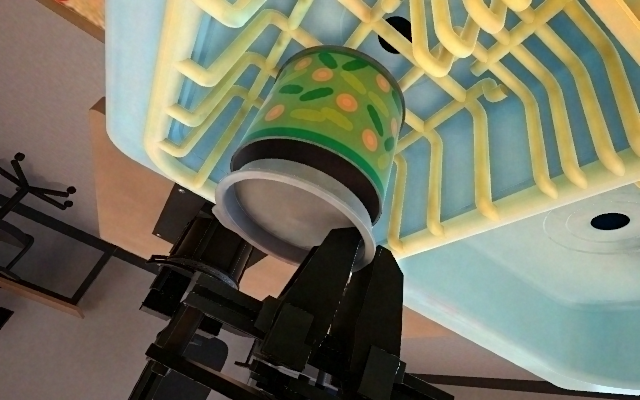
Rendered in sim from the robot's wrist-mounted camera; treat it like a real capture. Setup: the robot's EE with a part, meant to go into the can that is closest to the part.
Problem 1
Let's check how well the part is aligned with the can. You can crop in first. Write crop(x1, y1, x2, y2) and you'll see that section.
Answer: crop(170, 30, 420, 280)
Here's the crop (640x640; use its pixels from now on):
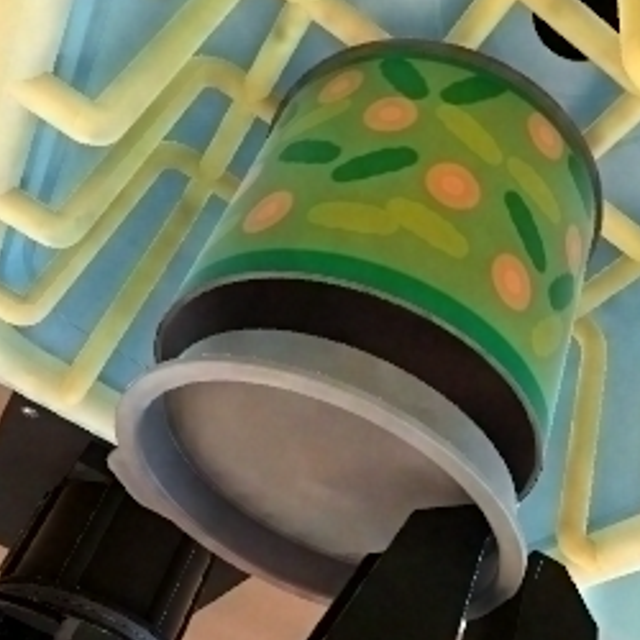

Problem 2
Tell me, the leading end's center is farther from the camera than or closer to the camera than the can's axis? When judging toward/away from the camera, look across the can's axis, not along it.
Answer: Farther

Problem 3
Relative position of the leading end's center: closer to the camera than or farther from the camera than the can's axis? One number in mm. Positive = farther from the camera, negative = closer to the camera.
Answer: +3.9

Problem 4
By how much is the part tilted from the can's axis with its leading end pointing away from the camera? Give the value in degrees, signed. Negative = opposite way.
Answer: +1

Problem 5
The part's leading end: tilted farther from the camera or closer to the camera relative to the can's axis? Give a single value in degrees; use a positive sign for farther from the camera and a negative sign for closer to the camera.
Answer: +1

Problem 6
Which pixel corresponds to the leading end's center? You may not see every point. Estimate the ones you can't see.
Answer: (335, 462)

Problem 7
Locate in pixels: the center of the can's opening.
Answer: (343, 421)

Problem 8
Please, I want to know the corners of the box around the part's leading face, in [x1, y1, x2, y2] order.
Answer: [166, 327, 515, 564]

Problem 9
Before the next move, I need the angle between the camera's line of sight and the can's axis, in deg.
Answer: 57 degrees

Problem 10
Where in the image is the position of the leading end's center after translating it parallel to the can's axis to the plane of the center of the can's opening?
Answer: (346, 436)

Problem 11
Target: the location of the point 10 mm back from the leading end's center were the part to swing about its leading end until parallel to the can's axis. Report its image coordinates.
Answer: (315, 515)
